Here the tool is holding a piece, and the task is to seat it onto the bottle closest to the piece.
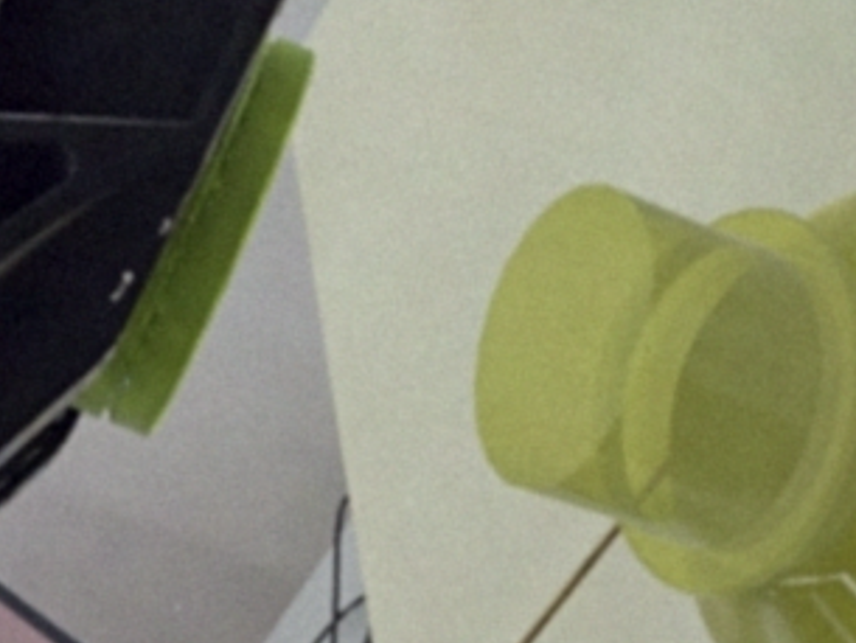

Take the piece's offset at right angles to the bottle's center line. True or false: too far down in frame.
True
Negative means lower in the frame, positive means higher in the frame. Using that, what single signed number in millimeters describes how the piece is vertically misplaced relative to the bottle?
-1.7 mm
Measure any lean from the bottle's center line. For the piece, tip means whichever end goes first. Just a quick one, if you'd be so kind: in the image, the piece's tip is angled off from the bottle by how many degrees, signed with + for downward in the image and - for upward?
+4°
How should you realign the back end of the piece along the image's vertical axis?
Tilt it down
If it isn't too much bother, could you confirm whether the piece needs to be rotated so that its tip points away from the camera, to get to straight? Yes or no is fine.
Yes
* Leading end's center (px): [236, 239]
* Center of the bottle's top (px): [556, 330]
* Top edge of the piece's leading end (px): [317, 54]
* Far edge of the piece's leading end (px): [227, 238]
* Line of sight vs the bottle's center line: 60°
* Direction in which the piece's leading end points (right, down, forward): [0.91, 0.41, 0.05]
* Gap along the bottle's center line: 27.1 mm
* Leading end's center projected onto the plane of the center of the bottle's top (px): [549, 351]
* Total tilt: 15°
